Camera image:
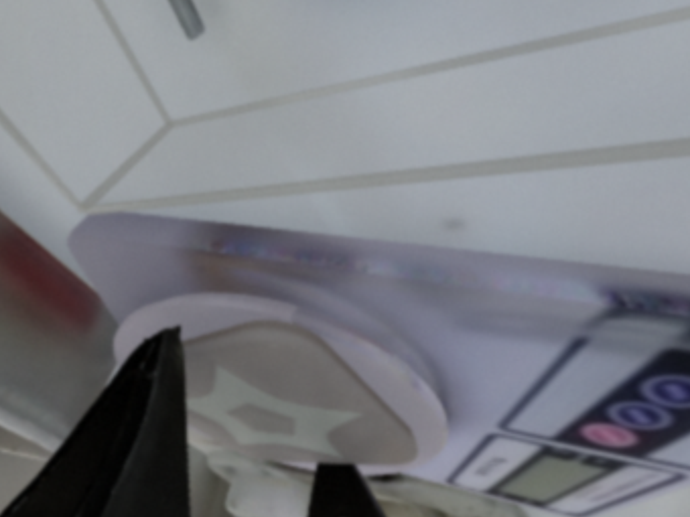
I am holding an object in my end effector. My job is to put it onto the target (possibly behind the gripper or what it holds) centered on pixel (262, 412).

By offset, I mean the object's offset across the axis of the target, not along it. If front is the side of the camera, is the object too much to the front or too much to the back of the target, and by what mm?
Too much to the front, 22.9 mm.
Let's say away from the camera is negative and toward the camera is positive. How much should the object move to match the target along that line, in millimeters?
-22.9 mm
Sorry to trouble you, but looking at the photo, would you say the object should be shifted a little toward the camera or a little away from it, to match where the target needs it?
away
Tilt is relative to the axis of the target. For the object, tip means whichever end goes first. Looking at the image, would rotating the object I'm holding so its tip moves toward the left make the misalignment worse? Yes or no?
Yes
